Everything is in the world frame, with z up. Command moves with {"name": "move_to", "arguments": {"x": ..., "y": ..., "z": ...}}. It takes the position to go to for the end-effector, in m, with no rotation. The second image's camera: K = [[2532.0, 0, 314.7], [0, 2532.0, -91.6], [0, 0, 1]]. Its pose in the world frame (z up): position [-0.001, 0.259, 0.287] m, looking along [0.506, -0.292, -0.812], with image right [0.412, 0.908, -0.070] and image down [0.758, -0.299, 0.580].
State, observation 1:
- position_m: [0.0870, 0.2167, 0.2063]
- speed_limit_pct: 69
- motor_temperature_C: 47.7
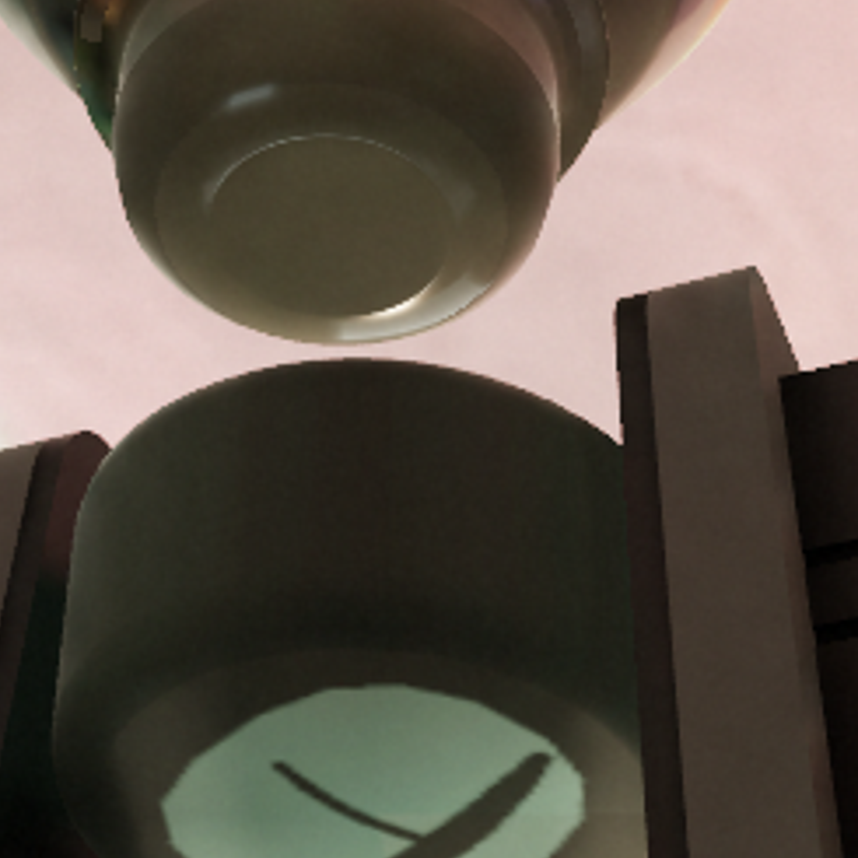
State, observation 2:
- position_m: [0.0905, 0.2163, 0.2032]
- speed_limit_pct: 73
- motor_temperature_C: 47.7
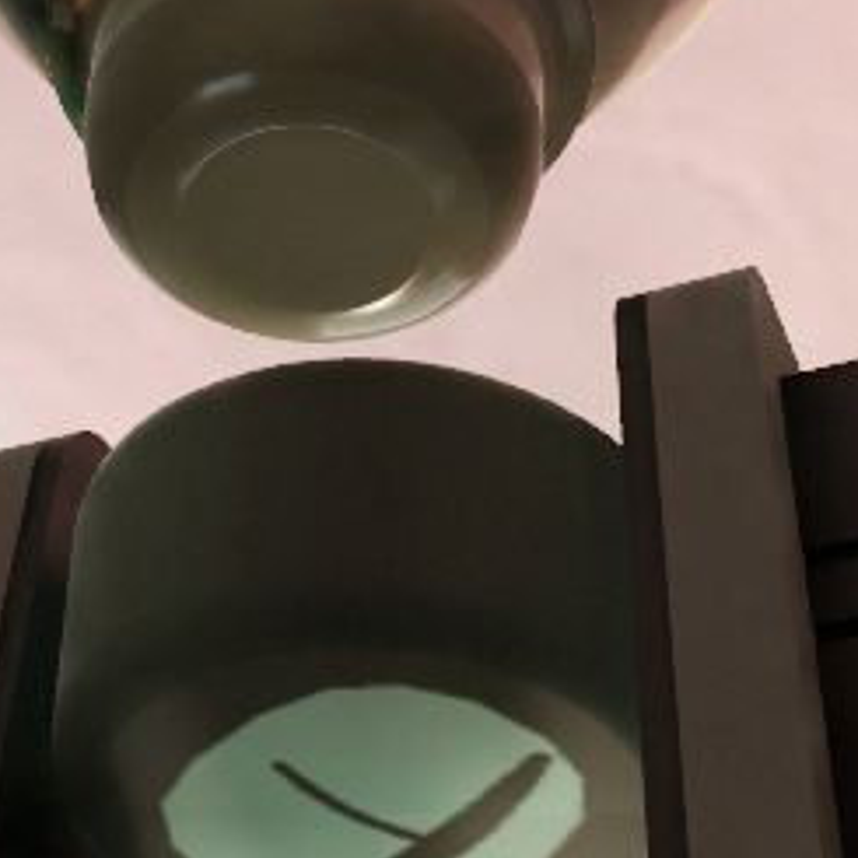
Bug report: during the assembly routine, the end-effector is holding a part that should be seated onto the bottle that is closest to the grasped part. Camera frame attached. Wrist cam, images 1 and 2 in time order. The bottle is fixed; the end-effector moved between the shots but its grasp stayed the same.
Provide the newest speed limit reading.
73%
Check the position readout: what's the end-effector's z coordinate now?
0.2032 m
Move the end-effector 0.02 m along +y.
{"name": "move_to", "arguments": {"x": 0.0905, "y": 0.2363, "z": 0.2032}}
